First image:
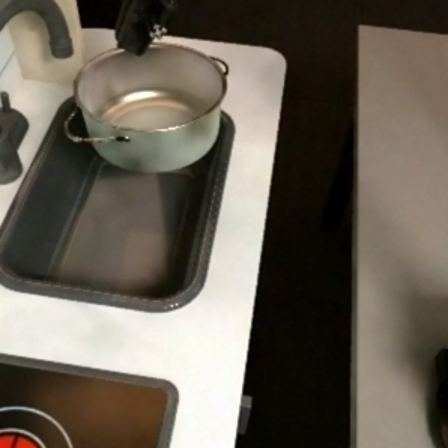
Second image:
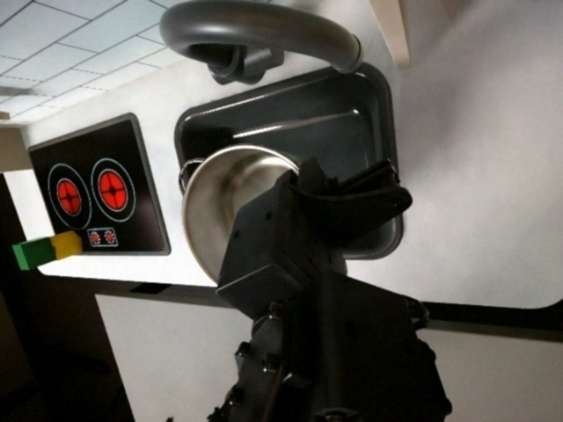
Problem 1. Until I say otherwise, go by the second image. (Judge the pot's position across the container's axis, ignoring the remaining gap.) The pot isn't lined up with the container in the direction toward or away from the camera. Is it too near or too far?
Too near

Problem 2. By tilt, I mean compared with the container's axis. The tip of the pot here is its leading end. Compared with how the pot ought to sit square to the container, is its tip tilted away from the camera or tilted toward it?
Away from the camera

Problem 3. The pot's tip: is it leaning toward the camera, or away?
away

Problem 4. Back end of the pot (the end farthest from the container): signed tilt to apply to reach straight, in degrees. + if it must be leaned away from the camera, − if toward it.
4°

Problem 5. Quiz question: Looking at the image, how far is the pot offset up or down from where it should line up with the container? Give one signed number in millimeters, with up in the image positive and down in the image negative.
-31.1 mm

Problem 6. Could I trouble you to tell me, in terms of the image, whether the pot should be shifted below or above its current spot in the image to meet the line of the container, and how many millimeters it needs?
Above, 31.1 mm
